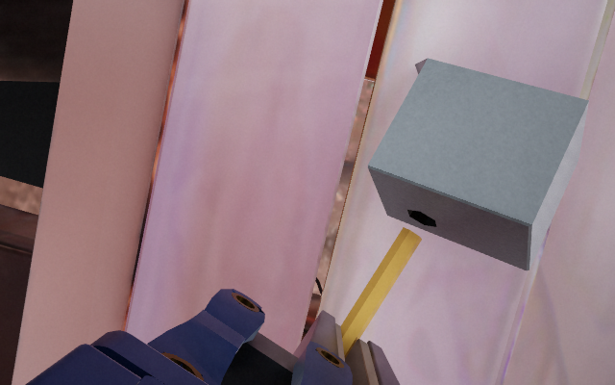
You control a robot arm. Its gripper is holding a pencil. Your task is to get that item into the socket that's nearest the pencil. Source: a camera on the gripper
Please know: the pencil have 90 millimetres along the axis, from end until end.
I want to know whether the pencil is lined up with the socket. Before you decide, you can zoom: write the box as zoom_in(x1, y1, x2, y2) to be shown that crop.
zoom_in(330, 160, 500, 330)
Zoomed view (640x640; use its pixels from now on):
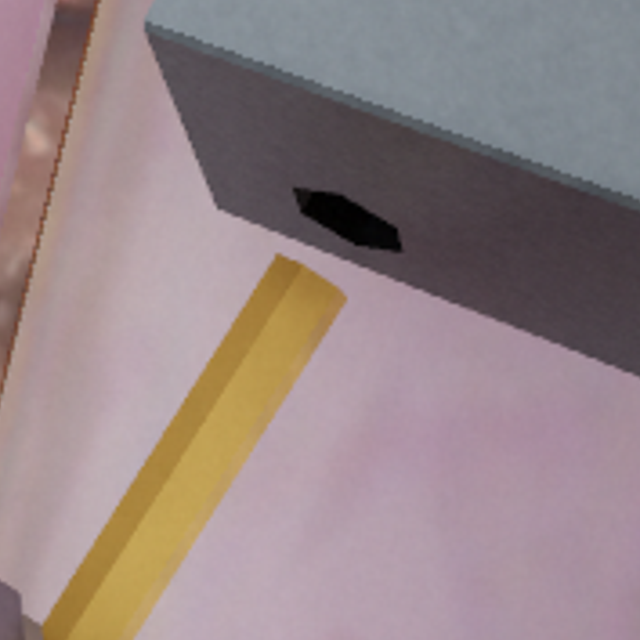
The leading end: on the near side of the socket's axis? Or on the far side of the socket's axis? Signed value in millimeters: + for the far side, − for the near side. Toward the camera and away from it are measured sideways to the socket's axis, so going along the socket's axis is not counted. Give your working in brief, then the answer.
Leading end at [312, 275], socket at [348, 220]
Gap along the axis ≈ 6.1 mm
Pushed straight in, it lands at [348, 207]
Its miss has a component of 11.6 px to the near side
Scale that way ≈ 4.29 px/mm
Offset = 11.6 / 4.29 = 2.7 mm
Answer: -2.7
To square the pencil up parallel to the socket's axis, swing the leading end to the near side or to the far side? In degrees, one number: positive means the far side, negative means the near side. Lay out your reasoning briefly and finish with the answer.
If it were straight, the pencil would be seen about 73° from end-on
It's seen about 83° from end-on
Its rear end leans 83 - 73 = 10° to the far side, so its leading end points to the near side
Answer: 10
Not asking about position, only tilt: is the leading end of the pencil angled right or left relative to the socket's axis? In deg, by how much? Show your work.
Leading end at [312, 275]
30 mm back along its center line: [98, 614]
If it were straight, that would be at [129, 628]
The difference has a component of 34.3 px left
At about 13.87 px/mm, that's 34.3 / 13.87 = 2.5 mm
Its rear end leans asin(2.5 / 30) = 5° that way, so its leading end points right
Answer: right, 5 degrees
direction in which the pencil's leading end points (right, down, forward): [0.54, -0.84, 0.08]
